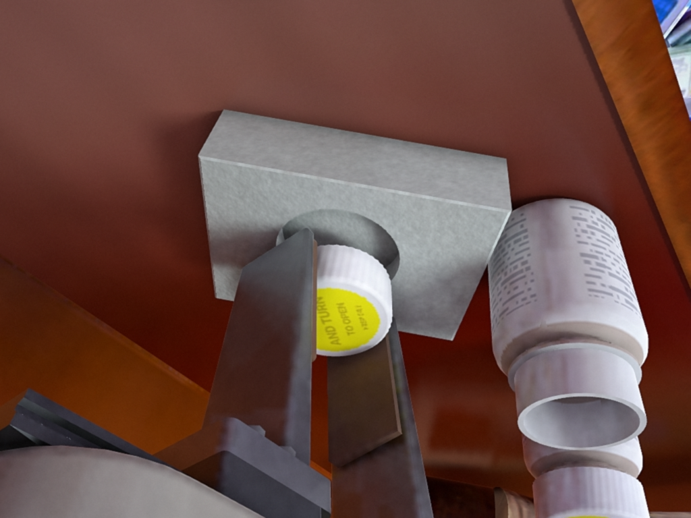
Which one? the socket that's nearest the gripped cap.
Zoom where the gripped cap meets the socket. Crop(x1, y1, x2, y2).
crop(260, 180, 500, 420)
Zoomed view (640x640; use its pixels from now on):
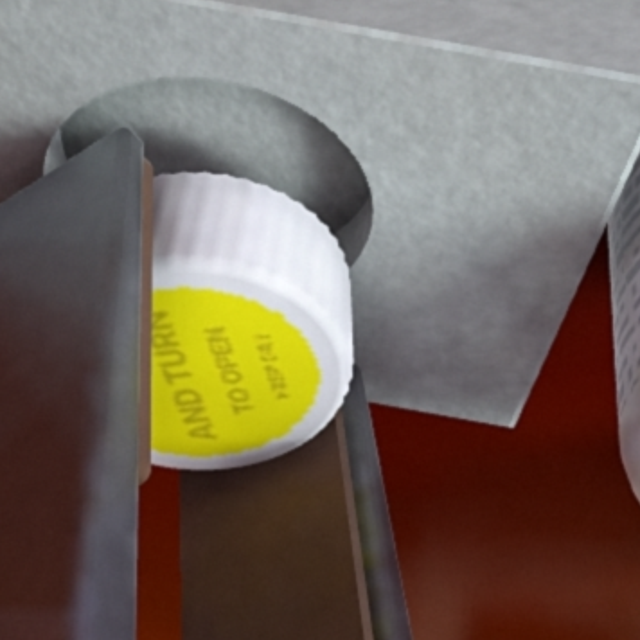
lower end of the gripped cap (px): [199, 286]
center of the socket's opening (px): [206, 203]
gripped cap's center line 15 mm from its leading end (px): [192, 377]
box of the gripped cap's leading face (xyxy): [49, 172, 349, 384]
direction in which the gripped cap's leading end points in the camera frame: [0.04, -0.67, 0.74]
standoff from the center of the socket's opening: 3.2 mm
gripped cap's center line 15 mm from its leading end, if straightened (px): [179, 382]
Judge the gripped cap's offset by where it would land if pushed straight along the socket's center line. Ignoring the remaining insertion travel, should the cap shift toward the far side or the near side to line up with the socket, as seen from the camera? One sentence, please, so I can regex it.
It should shift toward the near side.
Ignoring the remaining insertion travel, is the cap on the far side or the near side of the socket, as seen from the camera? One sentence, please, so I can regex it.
It is on the far side.
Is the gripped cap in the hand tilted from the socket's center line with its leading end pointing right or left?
left
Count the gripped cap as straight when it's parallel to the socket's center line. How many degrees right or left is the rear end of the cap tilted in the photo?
5° right.
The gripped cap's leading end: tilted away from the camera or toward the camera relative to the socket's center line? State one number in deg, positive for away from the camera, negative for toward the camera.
5
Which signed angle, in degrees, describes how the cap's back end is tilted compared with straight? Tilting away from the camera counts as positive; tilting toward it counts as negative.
-5°
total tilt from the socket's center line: 8°
